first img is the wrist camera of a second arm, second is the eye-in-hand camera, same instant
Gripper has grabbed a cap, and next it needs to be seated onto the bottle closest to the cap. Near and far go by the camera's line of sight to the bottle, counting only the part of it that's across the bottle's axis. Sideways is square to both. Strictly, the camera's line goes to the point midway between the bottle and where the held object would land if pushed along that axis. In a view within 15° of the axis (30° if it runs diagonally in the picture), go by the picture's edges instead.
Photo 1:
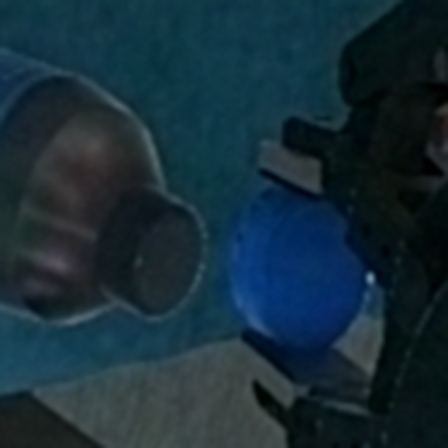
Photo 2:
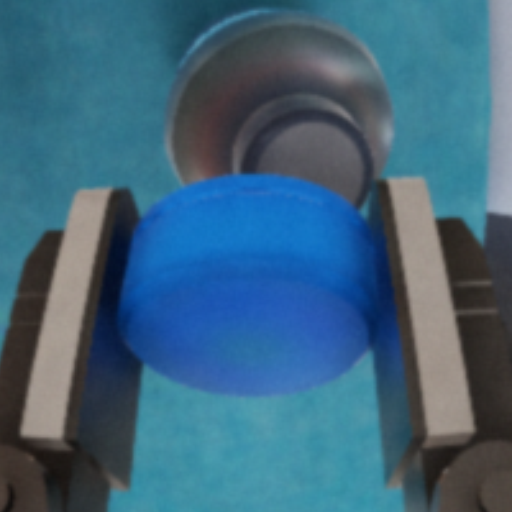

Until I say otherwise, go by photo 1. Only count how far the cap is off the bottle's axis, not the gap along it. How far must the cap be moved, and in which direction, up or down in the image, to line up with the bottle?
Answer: 14.3 mm down
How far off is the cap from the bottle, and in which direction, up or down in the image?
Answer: 14.3 mm up
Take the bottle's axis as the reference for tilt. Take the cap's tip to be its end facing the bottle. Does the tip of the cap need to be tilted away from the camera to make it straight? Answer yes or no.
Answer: no
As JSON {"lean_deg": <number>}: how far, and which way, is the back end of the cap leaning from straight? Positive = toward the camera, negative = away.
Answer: {"lean_deg": 26}
